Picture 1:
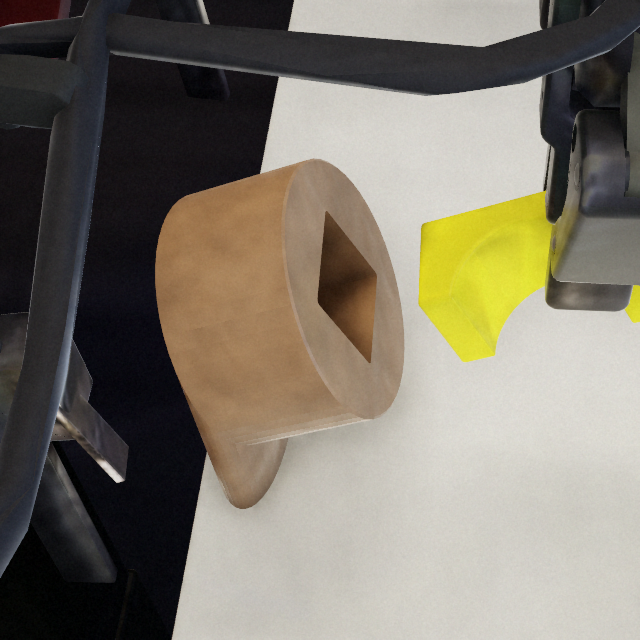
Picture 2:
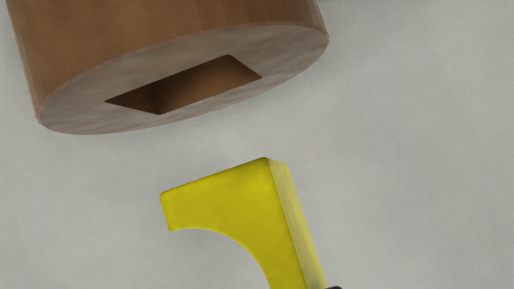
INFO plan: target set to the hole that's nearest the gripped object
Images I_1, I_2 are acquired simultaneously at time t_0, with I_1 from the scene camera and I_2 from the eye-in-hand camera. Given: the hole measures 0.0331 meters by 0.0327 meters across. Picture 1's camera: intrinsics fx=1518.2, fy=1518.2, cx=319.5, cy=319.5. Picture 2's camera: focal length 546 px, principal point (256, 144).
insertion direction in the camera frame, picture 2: [-0.29, -0.95, 0.12]
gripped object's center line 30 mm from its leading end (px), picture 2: (259, 282)
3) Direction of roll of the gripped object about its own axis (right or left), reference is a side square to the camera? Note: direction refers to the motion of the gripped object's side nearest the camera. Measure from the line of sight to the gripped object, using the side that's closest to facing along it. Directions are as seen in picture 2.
left
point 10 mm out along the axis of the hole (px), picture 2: (200, 125)
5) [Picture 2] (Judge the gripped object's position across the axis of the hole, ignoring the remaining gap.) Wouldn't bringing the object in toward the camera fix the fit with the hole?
Yes
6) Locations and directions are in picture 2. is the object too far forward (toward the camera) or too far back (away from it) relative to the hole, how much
too far back, 11 mm
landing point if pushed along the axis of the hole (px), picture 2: (202, 95)
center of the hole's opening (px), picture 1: (348, 287)
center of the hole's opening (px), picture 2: (189, 88)
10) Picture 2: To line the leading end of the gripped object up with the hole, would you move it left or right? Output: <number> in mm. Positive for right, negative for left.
-3
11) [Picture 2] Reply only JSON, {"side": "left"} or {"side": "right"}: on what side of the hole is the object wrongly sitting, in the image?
{"side": "right"}
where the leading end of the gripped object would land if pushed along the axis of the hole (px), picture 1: (366, 312)
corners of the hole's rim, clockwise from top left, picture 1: (325, 208), (377, 274), (371, 366), (317, 302)
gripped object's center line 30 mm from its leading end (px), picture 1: (540, 267)
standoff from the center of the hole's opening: 23 mm
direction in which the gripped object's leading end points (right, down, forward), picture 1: [-0.88, 0.23, 0.42]
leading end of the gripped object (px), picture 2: (226, 175)
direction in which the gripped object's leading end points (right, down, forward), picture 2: [-0.30, -0.94, 0.14]
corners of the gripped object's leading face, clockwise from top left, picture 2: (156, 192), (265, 155), (286, 160), (195, 191)
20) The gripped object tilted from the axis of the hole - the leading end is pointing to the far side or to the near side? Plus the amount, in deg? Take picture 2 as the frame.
far side, 1°
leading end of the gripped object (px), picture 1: (440, 293)
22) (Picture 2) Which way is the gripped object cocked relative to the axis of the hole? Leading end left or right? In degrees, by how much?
0°
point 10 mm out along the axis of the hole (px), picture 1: (380, 279)
